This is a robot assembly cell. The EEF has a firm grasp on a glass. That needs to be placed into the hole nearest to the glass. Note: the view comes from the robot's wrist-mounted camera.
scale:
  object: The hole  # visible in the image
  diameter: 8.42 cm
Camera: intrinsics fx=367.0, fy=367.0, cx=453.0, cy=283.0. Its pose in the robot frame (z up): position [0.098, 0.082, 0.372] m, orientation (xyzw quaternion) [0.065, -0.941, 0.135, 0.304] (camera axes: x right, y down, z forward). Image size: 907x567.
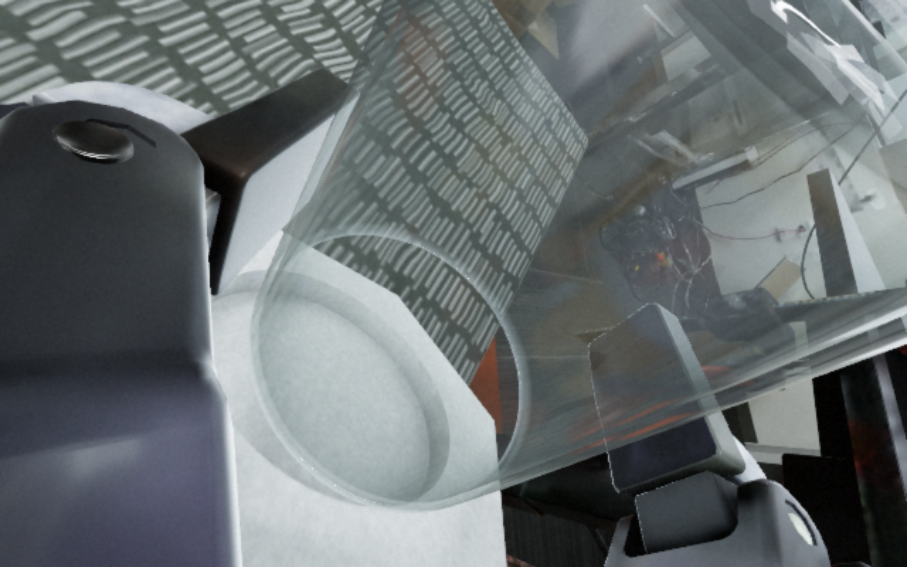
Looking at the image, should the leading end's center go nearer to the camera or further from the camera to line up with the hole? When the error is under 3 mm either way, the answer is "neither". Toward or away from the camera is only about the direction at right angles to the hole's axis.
further

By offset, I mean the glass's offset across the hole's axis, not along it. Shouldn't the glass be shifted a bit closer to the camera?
No

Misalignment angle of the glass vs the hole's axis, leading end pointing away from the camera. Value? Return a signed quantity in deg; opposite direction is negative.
+27

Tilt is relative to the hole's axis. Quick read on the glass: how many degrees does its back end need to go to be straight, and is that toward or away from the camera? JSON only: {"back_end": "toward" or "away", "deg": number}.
{"back_end": "away", "deg": 27}

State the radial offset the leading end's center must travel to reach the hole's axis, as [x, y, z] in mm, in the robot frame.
[2.4, -8.3, -6.3]

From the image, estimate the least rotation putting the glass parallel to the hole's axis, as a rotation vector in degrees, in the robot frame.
[19, -17, -7]

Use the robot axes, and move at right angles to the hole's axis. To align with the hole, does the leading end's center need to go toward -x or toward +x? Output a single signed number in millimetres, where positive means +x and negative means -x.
+2.4

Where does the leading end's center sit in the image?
(410, 344)

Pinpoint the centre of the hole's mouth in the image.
(348, 366)

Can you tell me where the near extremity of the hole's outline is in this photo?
(256, 450)

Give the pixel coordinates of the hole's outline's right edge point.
(447, 460)

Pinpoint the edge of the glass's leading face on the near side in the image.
(301, 468)

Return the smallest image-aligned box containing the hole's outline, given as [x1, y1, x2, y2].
[198, 270, 449, 506]

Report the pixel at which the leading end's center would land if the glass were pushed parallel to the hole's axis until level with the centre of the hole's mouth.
(361, 395)

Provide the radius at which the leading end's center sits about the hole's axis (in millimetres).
10.7
